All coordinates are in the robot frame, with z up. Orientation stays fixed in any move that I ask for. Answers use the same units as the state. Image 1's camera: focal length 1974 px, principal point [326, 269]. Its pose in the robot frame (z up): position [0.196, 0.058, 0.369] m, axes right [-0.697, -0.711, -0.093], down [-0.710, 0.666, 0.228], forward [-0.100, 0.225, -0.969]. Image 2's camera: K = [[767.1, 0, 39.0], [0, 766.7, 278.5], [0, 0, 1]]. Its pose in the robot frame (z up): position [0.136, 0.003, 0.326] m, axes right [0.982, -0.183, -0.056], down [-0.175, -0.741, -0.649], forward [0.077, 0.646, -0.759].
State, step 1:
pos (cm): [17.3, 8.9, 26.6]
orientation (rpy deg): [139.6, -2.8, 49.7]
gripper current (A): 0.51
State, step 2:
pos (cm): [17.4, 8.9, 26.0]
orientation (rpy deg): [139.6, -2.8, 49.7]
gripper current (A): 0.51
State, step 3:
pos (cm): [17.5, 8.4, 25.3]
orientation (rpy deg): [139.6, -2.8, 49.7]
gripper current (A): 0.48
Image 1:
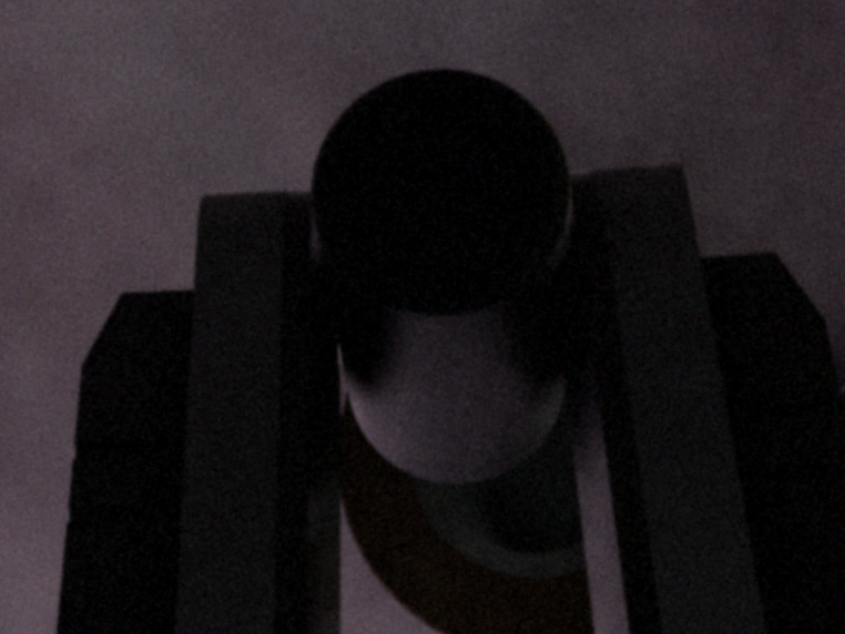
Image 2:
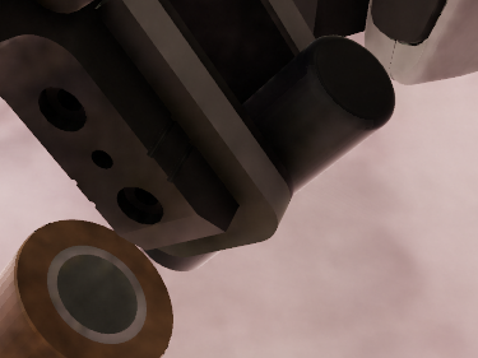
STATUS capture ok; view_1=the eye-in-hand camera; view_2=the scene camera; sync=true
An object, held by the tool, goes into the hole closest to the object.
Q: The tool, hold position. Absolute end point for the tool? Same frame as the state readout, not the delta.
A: [17.5, 8.4, 25.3]
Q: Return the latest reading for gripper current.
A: 0.48 A
